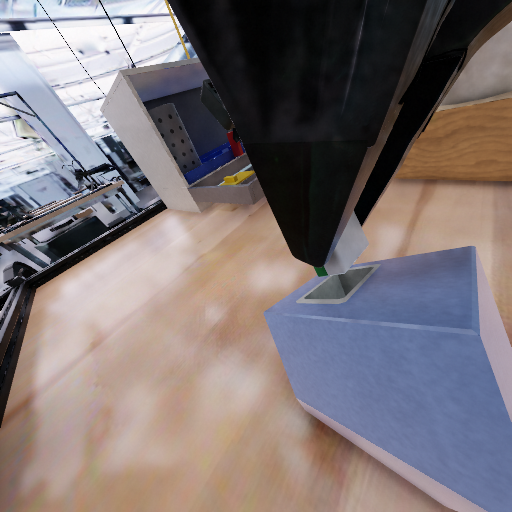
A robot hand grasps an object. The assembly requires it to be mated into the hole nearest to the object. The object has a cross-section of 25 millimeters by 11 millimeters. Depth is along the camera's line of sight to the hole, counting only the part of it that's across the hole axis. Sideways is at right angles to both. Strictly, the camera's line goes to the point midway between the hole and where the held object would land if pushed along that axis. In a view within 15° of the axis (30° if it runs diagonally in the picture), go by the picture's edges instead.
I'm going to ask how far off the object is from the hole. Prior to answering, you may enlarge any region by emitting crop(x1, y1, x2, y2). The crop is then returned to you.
crop(270, 190, 440, 360)
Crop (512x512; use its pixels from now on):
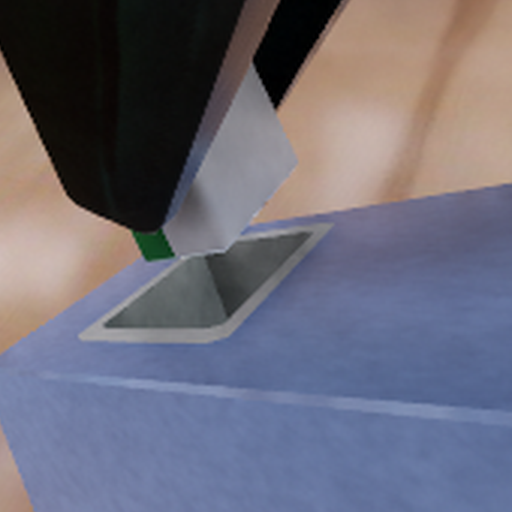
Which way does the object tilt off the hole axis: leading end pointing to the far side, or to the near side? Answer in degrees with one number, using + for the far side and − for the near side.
+5
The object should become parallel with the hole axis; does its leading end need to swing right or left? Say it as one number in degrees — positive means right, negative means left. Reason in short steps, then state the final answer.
Leading end at (227, 214)
10 mm back along its center line: (192, 143)
If it were straight, that would be at (199, 140)
The difference has a component of 7.3 px left
At about 8.81 px/mm, that's 7.3 / 8.81 = 0.8 mm
Its tail end leans asin(0.8 / 10) = 5° that way, so its leading end points right
Final answer: -5
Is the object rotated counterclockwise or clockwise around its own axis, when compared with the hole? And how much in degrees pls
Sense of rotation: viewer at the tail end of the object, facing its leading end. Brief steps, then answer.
Across its leading end, its midline runs from (187, 222) to (272, 204)
Matched to the hole, that would run from (187, 222) to (272, 204)
So it's rolled about 0°
Final answer: 0°
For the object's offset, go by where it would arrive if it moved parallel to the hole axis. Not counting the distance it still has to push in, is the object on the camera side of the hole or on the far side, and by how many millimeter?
On the camera side, 2.4 mm.
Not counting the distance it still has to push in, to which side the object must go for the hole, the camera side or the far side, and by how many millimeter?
To the far side, 2.4 mm.
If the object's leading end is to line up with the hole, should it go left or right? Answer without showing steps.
left
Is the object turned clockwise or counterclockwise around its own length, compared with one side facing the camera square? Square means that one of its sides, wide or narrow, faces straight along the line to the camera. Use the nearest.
clockwise
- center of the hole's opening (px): (210, 277)
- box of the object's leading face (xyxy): [142, 165, 304, 267]
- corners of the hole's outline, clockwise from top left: (96, 329), (204, 245), (316, 230), (219, 328)
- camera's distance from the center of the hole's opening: 7.9 cm
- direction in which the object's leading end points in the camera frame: [0.46, 0.89, 0.07]
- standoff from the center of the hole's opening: 8.1 mm
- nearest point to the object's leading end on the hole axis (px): (189, 221)
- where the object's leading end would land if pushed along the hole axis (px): (249, 274)
